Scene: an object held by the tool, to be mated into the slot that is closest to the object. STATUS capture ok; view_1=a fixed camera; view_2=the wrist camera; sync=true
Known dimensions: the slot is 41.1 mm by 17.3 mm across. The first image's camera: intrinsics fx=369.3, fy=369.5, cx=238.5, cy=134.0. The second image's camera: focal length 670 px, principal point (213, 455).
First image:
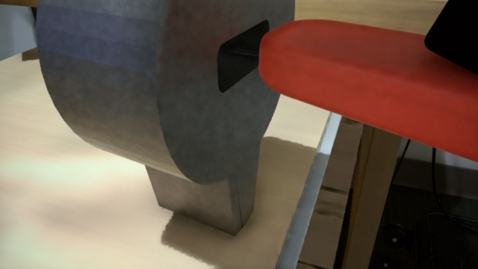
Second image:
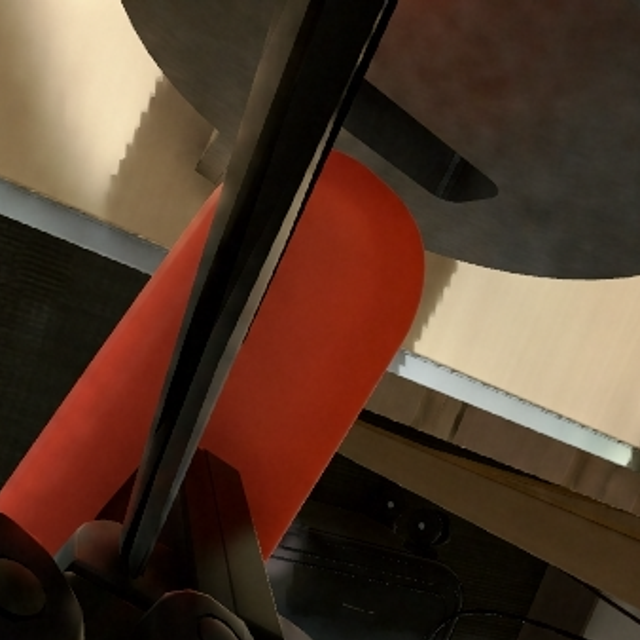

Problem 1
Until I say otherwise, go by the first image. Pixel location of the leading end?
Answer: (270, 46)
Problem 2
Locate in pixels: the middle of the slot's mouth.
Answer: (246, 53)
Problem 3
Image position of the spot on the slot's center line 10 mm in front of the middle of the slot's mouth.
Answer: (271, 57)
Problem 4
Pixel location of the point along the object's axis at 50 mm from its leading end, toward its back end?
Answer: (423, 82)
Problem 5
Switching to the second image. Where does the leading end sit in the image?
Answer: (365, 182)
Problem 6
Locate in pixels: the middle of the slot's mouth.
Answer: (390, 133)
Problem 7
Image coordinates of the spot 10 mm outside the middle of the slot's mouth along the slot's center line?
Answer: (361, 190)
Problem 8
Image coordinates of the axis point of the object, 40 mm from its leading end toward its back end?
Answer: (225, 395)
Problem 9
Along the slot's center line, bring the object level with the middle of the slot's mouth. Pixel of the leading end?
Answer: (397, 120)
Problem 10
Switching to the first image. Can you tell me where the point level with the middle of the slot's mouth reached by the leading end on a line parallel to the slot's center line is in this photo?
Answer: (243, 41)
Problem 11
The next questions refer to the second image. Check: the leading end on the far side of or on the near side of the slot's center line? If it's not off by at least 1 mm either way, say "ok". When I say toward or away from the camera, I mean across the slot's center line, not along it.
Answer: Near side
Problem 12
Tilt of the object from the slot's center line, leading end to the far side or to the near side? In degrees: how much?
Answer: Far side, 1°
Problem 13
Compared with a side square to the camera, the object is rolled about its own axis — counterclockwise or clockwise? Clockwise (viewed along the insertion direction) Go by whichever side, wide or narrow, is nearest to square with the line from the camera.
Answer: Clockwise
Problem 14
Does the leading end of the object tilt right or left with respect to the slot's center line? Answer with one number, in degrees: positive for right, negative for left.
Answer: +7
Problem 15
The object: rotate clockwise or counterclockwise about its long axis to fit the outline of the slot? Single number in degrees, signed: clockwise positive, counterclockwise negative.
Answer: +2
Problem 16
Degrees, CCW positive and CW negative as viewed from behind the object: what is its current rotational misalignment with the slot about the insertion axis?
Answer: 2°
